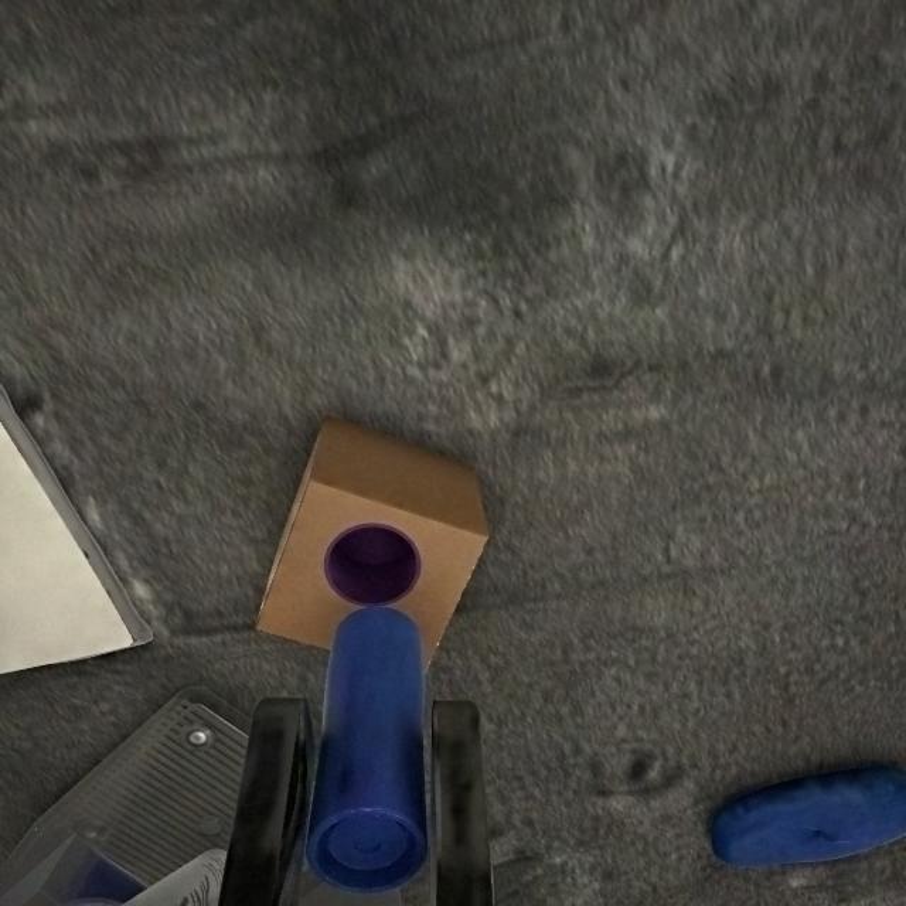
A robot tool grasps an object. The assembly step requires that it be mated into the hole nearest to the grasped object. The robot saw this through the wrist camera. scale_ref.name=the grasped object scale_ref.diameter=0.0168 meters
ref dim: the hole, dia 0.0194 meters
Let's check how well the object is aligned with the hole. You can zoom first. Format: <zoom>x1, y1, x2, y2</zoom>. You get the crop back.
<zoom>140, 446, 600, 906</zoom>
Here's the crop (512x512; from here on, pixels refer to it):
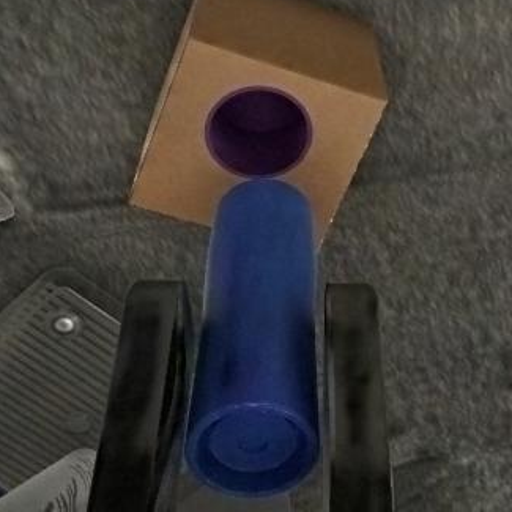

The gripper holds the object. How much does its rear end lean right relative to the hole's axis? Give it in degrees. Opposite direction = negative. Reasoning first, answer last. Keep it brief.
Leading end at (263, 220)
30 mm back along its center line: (257, 358)
If it were straight, that would be at (258, 358)
The difference has a component of 1.3 px left
At about 7.5 px/mm, that's 1.3 / 7.5 = 0.2 mm
Its rear end leans asin(0.2 / 30) = 0° that way
=> 0

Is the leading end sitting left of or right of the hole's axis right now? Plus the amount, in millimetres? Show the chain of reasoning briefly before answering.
Leading end at (263, 220), hole at (258, 133)
Gap along the axis ≈ 28.4 mm
Pushed straight in, it lands at (267, 131)
Its miss has a component of 8.7 px right
Scale that way ≈ 5.1 px/mm
Offset = 8.7 / 5.1 = 1.7 mm
=> Right, 1.7 mm
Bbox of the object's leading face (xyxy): [213, 178, 313, 260]
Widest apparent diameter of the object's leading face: 100 px
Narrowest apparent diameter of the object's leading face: 82 px
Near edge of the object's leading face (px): (266, 178)
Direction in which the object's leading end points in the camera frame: [-0.06, -0.39, 0.92]
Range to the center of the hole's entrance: 17.1 cm
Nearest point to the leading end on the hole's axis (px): (253, 223)
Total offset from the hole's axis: 1.8 mm
